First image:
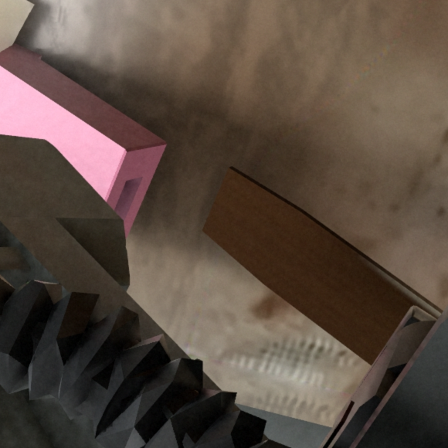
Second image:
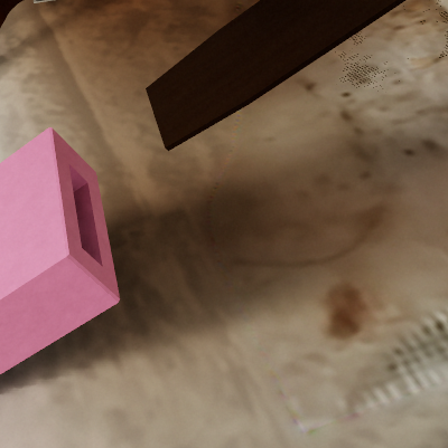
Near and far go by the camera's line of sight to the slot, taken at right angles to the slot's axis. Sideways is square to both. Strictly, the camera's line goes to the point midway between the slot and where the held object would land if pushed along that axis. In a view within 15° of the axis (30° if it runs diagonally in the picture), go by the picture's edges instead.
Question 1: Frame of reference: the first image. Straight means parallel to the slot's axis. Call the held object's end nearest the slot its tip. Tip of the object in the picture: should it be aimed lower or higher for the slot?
lower
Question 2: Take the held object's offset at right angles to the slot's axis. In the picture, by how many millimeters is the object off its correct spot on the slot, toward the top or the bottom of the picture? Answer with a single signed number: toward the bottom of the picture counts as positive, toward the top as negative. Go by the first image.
-19 mm
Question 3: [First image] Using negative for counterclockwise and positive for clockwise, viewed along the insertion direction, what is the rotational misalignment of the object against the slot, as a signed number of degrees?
-9.8°
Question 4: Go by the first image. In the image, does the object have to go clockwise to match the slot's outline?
Yes.
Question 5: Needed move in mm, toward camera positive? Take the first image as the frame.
-6 mm
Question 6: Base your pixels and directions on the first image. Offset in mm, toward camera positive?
6 mm
